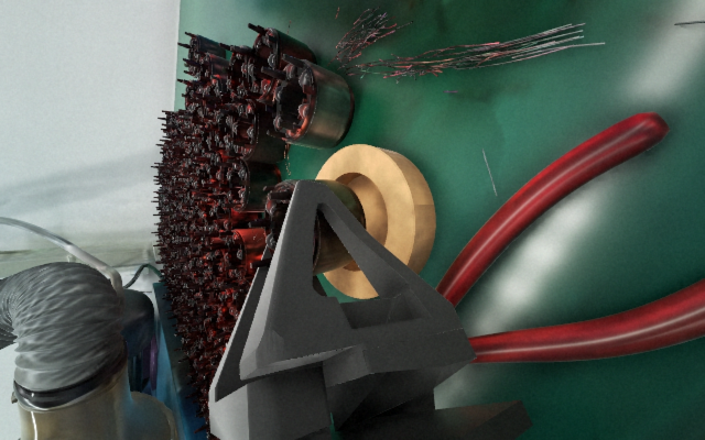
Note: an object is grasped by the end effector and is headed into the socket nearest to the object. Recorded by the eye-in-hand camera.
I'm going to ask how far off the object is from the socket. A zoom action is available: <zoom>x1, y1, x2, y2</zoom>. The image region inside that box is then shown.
<zoom>250, 120, 450, 320</zoom>
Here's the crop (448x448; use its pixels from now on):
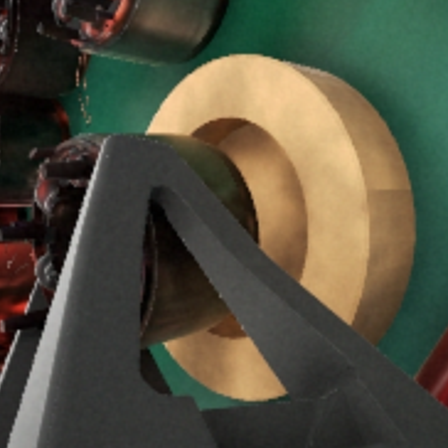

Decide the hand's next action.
Swing the object's back end 4.0° toward the top of the picture, pivoting on its leading end. Shift the object 7.5 mm to the near side. Then push it straight in.

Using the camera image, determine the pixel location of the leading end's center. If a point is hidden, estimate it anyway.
(194, 231)

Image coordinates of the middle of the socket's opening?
(222, 228)

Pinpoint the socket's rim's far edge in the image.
(157, 231)

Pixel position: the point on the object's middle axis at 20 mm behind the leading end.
(128, 240)

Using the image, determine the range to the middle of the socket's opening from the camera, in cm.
14.6 cm

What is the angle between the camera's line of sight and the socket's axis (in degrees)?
47.6

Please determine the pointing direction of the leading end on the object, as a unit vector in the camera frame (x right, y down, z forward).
[0.73, -0.10, 0.68]

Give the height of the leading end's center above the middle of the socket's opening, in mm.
2.8

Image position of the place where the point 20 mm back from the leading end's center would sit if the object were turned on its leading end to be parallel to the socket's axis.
(128, 234)

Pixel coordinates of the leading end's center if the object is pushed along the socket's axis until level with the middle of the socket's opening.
(203, 231)

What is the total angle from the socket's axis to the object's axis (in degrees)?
4.0
